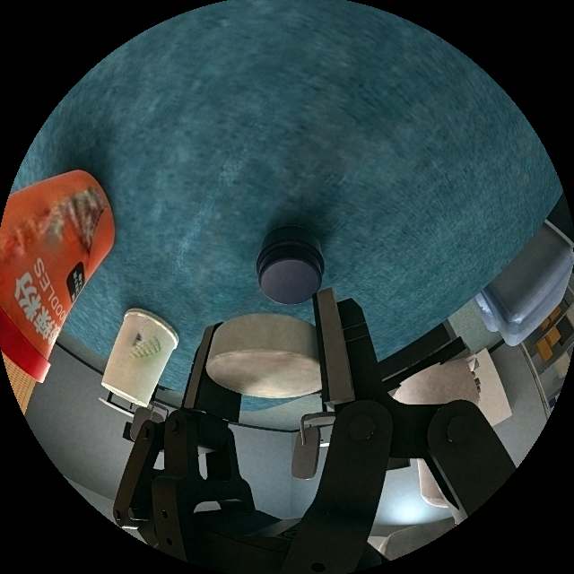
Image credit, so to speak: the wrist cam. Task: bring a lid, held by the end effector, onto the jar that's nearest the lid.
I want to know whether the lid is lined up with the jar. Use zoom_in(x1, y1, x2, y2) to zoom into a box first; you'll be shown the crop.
zoom_in(130, 170, 410, 450)
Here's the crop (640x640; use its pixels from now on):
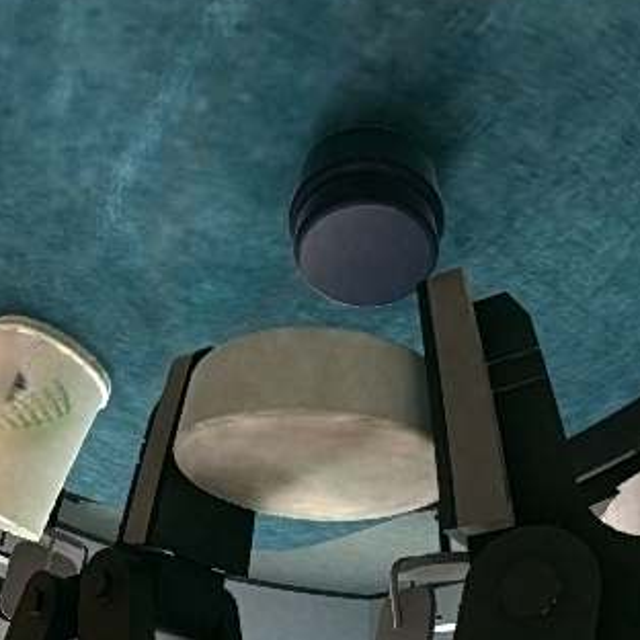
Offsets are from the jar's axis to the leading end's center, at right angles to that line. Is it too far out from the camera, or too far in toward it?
Too far in toward the camera, 9 mm.
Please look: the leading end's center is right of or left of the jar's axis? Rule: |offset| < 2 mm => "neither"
left
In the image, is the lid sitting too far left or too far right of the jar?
Left
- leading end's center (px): [320, 407]
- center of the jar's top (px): [366, 260]
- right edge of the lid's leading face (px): [450, 409]
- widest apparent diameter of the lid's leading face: 262 px
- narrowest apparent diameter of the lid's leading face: 135 px
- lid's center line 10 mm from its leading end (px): [317, 467]
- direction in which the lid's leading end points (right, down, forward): [0.01, -0.68, 0.74]
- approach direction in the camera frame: [0.02, -0.67, 0.74]
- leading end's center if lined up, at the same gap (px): [364, 436]
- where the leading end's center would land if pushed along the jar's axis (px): [335, 228]
